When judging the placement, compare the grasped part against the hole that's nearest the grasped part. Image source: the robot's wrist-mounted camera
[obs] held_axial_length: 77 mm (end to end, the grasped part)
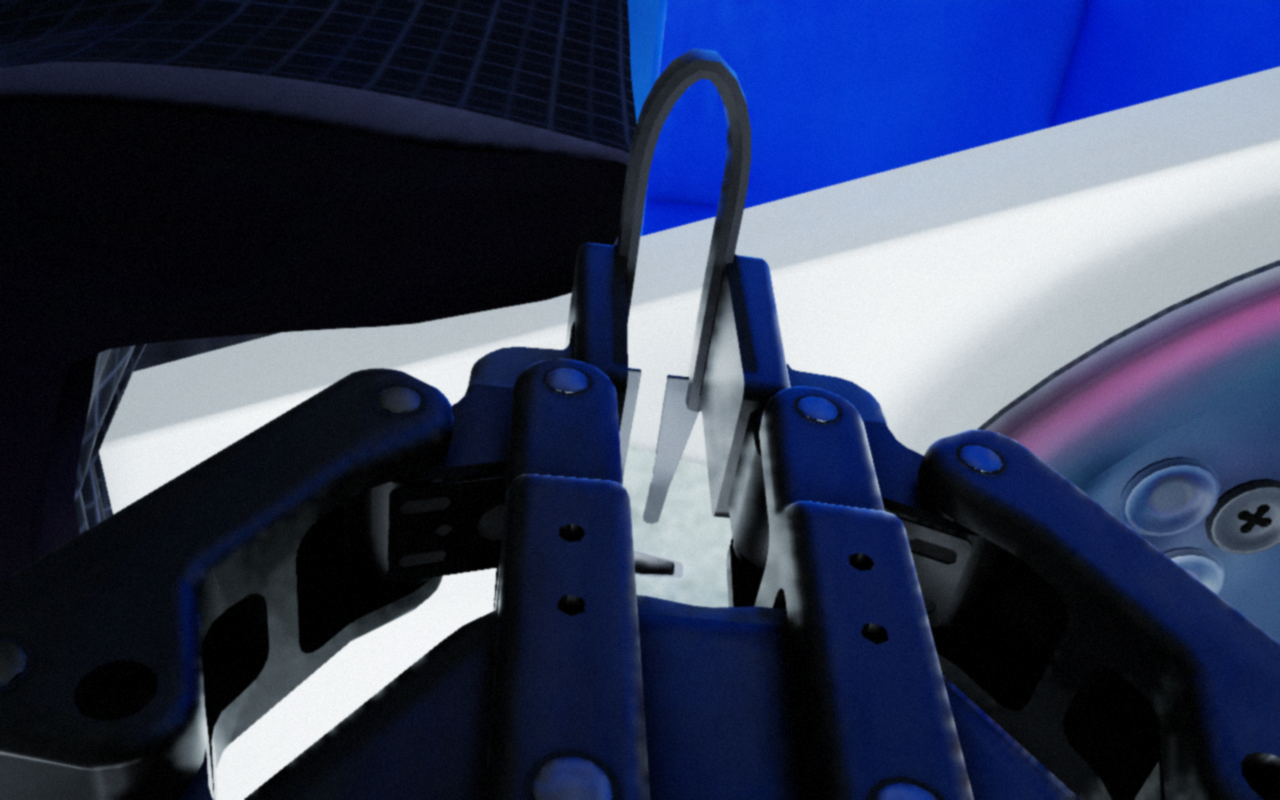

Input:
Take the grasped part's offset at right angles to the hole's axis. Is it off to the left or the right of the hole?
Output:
left
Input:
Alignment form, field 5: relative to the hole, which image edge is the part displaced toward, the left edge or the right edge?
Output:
Left edge
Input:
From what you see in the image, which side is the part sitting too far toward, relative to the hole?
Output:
The left
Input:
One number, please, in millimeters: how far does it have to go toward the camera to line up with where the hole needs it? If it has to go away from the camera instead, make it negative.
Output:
-2 mm
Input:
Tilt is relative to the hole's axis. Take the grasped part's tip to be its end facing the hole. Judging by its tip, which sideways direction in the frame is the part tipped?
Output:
Right
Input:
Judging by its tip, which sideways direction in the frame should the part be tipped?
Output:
Left
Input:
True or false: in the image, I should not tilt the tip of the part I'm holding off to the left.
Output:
False
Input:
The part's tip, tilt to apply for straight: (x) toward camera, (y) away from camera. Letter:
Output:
y
